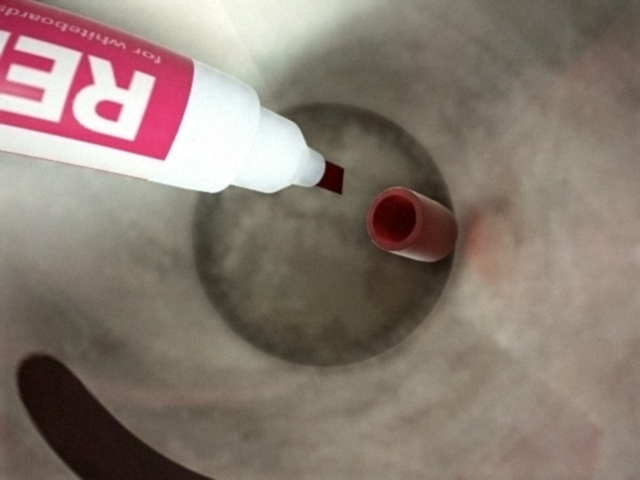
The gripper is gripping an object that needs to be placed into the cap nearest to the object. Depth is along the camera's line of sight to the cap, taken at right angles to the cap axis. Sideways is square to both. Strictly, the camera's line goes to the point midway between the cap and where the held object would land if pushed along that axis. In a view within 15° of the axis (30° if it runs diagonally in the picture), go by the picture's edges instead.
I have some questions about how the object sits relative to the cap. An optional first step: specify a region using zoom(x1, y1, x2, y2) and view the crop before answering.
zoom(190, 70, 520, 400)
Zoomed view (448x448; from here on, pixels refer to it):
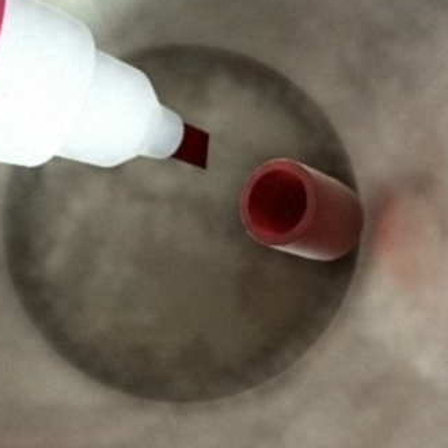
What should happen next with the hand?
Swing the object's rear end 2.1 degrees towards the camera, pivoting on its leading end. Shift the object 3 mm down in the image. Then push it straight in.
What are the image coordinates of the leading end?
(201, 154)
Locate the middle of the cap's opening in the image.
(276, 201)
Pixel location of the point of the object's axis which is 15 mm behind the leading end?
(117, 122)
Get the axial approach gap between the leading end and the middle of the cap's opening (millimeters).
26
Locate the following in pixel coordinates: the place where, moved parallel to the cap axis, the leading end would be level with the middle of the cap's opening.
(286, 189)
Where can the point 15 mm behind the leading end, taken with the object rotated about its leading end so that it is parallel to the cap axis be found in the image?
(121, 122)
